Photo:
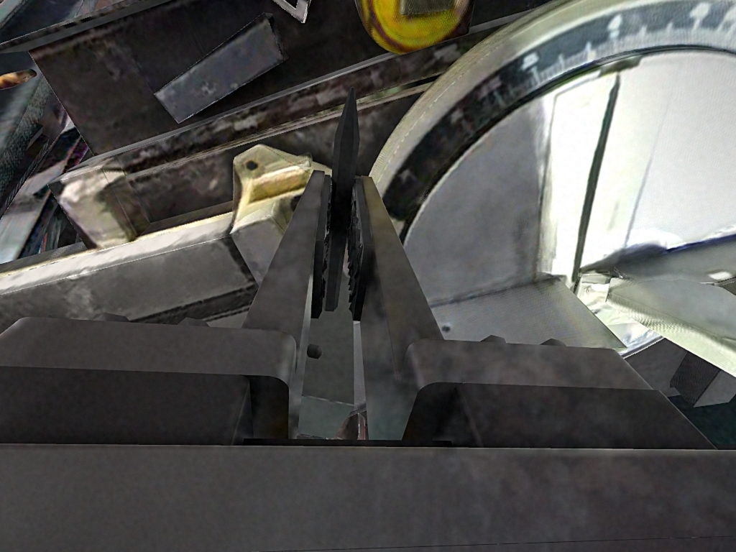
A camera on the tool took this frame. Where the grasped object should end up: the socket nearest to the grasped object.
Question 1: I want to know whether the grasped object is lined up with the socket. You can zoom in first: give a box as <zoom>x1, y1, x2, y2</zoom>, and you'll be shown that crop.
<zoom>260, 240, 410, 390</zoom>
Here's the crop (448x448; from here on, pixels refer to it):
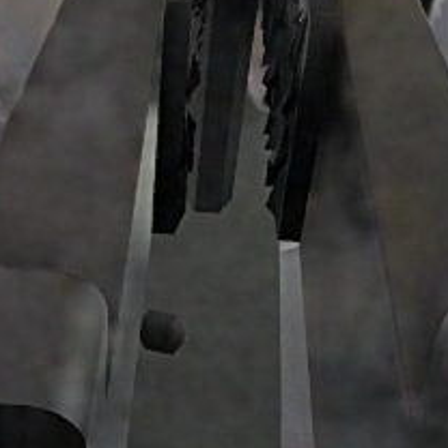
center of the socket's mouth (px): (160, 331)
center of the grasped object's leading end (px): (207, 197)
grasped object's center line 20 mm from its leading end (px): (216, 110)
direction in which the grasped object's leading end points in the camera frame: [-0.15, 0.70, 0.69]
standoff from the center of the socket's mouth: 31 mm
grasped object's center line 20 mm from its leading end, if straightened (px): (251, 105)
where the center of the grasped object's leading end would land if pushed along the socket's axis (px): (150, 319)

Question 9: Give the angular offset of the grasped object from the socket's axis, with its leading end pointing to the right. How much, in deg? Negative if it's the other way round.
12

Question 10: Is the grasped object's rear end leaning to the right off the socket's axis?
no

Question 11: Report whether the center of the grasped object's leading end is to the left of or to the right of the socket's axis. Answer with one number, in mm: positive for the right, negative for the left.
-3

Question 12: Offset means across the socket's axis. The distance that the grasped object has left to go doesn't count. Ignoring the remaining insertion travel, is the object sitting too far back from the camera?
Yes.

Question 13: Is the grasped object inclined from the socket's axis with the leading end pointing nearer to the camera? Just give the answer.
no

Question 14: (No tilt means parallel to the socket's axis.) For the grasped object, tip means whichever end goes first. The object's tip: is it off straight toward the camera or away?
Away, by 11°.
